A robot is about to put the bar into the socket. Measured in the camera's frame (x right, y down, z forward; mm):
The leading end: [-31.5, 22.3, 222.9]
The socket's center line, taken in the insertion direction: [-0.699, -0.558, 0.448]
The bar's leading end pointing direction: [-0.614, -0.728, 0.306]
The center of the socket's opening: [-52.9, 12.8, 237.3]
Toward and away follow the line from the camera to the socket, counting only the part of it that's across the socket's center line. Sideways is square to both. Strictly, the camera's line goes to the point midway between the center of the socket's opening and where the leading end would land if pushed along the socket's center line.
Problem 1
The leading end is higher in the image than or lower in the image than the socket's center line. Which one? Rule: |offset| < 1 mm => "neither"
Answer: Higher
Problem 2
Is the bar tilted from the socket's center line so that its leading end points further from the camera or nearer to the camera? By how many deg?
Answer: Nearer, 10 deg
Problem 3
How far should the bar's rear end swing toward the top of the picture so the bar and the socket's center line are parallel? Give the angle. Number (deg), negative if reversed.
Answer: +9
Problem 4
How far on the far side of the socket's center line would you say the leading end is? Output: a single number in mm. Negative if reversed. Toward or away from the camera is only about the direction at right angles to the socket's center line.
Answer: -4
